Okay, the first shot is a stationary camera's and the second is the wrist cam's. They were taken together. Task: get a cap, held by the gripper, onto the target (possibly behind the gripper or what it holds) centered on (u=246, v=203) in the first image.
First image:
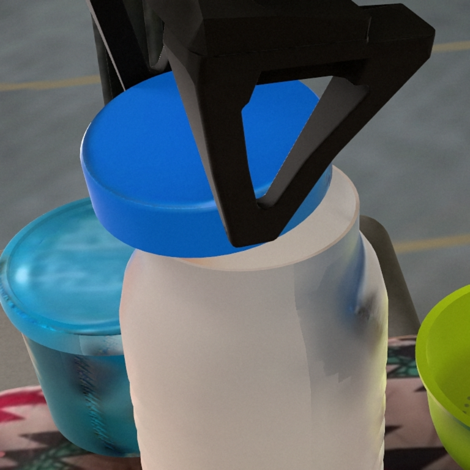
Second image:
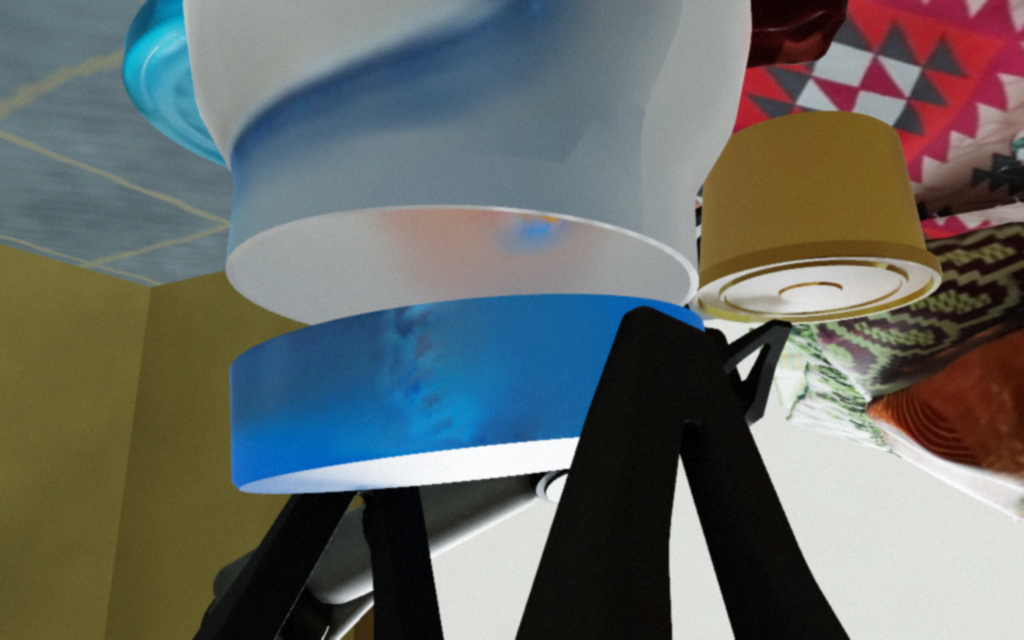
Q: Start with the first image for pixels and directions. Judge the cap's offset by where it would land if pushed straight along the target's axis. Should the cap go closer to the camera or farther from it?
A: Closer
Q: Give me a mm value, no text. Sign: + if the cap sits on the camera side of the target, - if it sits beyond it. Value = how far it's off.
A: -5
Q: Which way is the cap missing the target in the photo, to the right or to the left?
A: It's missing it to the left.
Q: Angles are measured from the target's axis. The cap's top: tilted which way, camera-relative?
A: Toward the camera.
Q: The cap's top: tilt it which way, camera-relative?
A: Away from the camera.
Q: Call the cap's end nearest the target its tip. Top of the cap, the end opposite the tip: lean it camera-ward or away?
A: Away
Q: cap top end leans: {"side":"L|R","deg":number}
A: {"side":"L","deg":4}
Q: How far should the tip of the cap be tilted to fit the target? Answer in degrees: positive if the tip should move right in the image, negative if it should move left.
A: -4°
